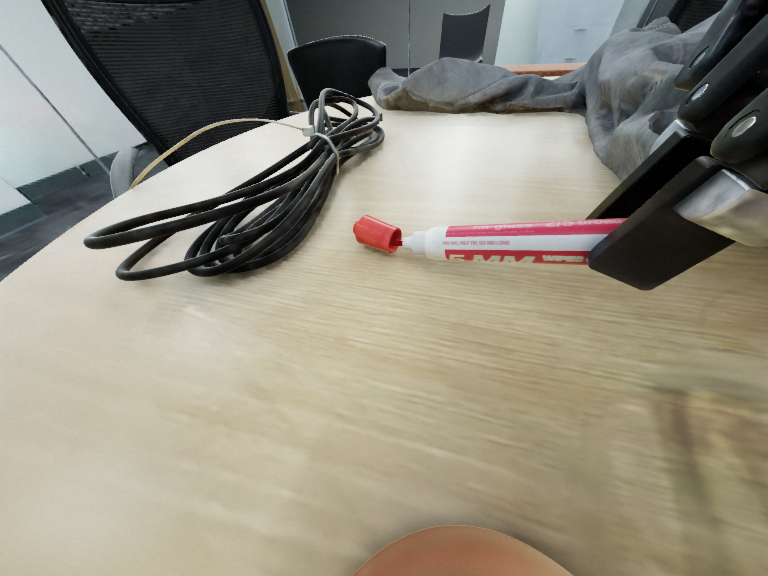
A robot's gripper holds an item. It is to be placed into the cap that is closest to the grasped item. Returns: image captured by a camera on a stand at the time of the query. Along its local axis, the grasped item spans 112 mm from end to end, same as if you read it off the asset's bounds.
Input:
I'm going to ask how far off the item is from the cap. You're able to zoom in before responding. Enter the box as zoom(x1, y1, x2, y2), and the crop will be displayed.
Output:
zoom(330, 190, 440, 300)
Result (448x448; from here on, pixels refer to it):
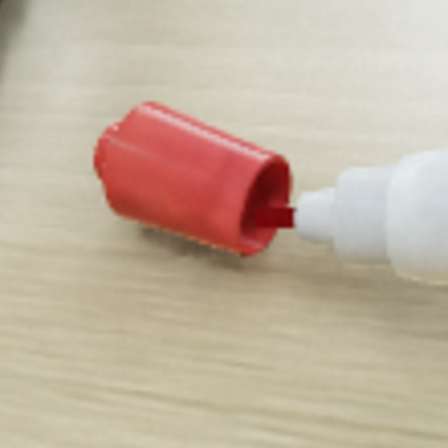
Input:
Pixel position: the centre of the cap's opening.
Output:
[265, 207]
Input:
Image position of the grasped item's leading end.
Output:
[259, 218]
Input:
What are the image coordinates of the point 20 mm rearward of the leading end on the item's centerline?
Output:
[399, 217]
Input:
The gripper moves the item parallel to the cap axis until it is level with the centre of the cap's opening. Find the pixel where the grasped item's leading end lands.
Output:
[237, 209]
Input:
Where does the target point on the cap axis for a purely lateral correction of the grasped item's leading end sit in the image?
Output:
[286, 214]
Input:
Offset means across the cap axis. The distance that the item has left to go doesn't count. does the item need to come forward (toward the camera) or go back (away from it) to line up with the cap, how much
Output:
back, 7.8 mm
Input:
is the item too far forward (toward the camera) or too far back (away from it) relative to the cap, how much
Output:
too far forward, 7.8 mm
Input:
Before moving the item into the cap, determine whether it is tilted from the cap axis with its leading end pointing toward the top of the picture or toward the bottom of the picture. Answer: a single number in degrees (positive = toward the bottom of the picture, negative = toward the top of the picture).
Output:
18
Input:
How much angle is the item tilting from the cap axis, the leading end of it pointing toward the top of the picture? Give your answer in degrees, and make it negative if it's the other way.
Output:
-18
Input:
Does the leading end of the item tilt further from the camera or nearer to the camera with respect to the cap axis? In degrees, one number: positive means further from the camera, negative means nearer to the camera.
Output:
2
